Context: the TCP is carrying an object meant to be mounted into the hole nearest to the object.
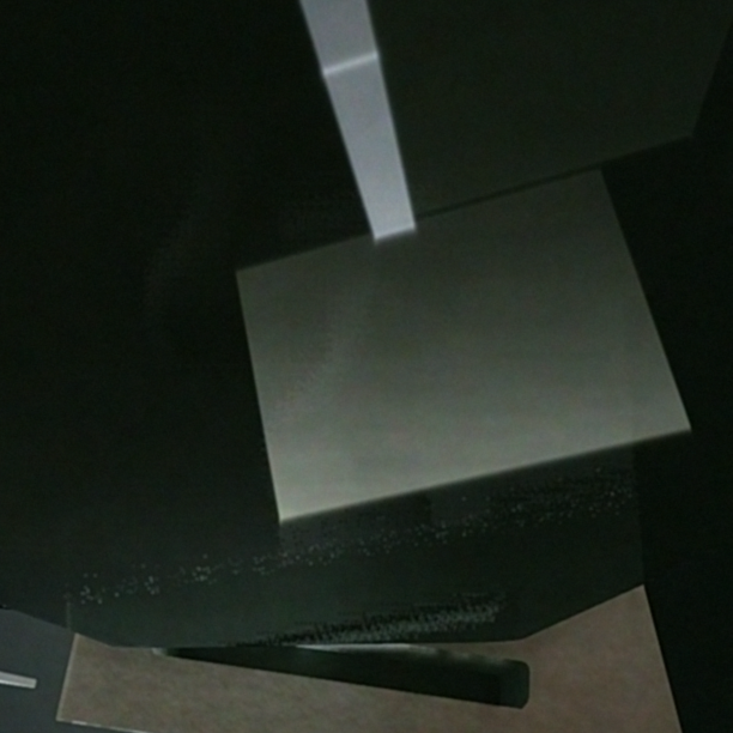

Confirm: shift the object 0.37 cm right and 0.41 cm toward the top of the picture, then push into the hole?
No. That move goes the wrong way. Twist the object 9° clockwise, as seen from its rear end. Shift the object 0.37 cm right and 0.41 cm toward the bottom of the picture. Then slide it straight in.

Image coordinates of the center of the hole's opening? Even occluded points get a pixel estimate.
x=336, y=657

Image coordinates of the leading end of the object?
x=316, y=625

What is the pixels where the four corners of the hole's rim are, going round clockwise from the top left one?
x=157, y=608, x=530, y=662, x=528, y=710, x=148, y=653

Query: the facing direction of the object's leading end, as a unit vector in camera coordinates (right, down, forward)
[0.07, 0.36, 0.93]

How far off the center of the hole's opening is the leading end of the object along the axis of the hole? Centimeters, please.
Can't tell exactly from nearly end-on: about 1.40 to 3.40 cm. A side view would help.

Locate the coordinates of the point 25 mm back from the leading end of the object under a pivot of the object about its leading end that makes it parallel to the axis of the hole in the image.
x=313, y=603

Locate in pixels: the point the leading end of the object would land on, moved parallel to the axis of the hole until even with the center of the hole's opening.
x=318, y=637

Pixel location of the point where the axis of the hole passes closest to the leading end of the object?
x=336, y=647

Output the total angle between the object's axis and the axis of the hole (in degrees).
2°
